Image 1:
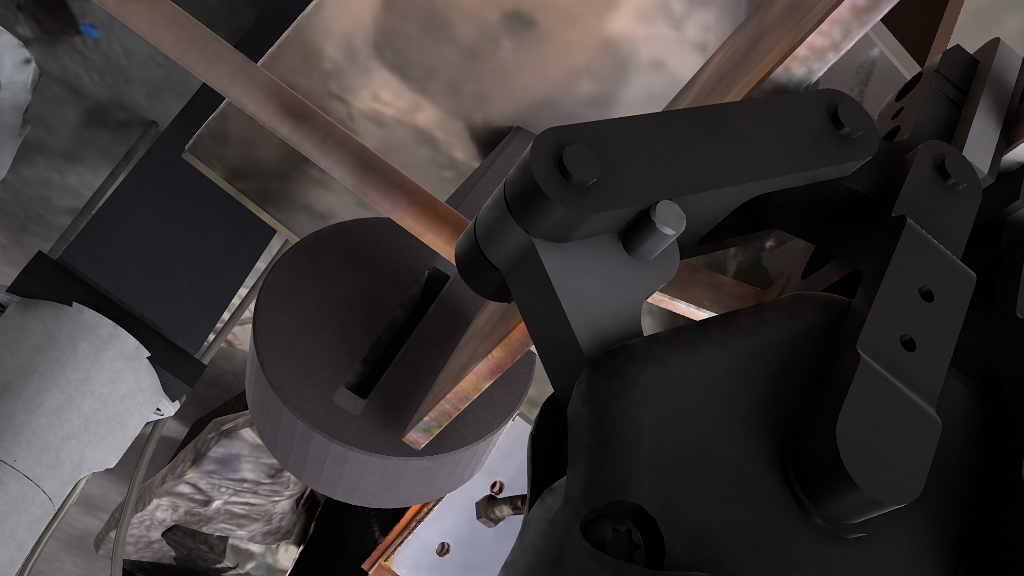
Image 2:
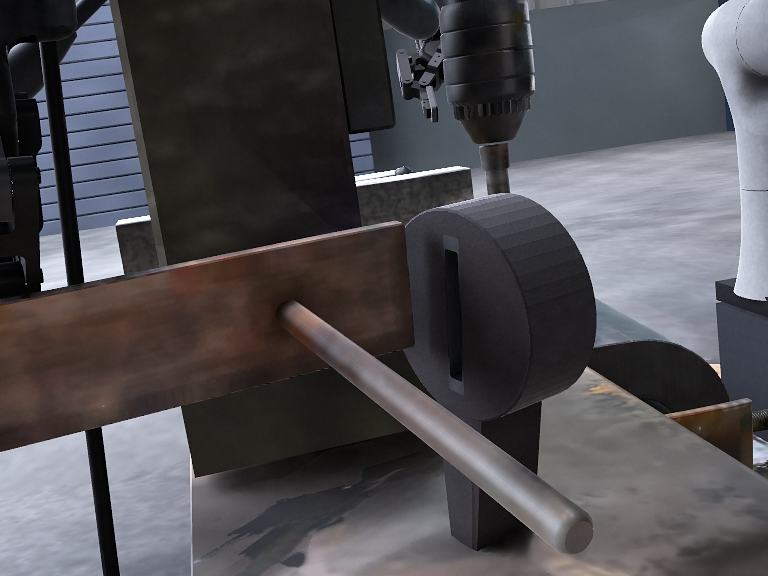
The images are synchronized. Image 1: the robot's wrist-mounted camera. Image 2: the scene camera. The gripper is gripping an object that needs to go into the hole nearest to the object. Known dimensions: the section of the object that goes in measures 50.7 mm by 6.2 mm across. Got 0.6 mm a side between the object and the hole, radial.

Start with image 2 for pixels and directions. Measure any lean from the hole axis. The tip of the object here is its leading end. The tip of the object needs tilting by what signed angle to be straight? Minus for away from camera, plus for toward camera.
-10°

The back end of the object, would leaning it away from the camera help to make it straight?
No

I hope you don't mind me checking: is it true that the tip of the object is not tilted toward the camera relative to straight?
No

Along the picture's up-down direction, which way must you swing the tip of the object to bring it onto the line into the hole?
Upward

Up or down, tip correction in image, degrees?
Up 3°

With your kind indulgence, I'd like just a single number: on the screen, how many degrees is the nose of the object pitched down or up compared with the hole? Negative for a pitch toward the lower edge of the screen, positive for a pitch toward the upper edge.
-3°

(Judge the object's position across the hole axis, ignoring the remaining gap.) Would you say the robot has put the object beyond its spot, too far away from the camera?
Yes

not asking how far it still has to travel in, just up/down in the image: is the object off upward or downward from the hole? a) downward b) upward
b
